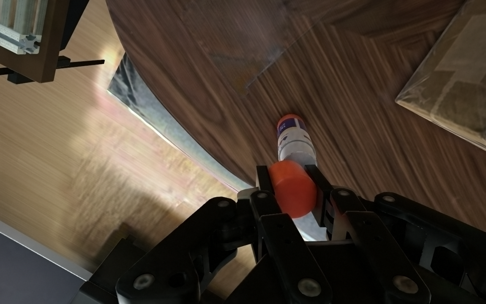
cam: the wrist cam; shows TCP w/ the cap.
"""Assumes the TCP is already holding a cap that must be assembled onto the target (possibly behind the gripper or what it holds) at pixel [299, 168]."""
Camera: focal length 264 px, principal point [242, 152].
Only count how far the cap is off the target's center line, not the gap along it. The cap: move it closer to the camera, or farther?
Closer

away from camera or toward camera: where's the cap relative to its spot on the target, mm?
away from camera, 4 mm

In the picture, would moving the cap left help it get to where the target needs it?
No

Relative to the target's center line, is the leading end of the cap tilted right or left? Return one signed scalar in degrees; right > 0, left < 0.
-10.2

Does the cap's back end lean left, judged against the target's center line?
No

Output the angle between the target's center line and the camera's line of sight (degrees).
25.1 degrees

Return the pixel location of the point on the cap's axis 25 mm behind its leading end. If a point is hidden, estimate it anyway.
[294, 197]

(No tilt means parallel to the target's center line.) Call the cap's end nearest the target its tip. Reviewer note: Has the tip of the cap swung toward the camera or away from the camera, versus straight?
The tip has swung 3.3° away from the camera.

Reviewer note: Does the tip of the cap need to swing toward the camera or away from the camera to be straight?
The tip needs to swing 3.3° toward the camera.

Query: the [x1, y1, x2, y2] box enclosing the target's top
[280, 151, 318, 184]

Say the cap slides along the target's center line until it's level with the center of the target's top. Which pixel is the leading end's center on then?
[284, 174]

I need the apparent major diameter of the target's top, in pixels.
37 px

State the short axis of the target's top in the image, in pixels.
33 px

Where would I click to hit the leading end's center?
[285, 180]
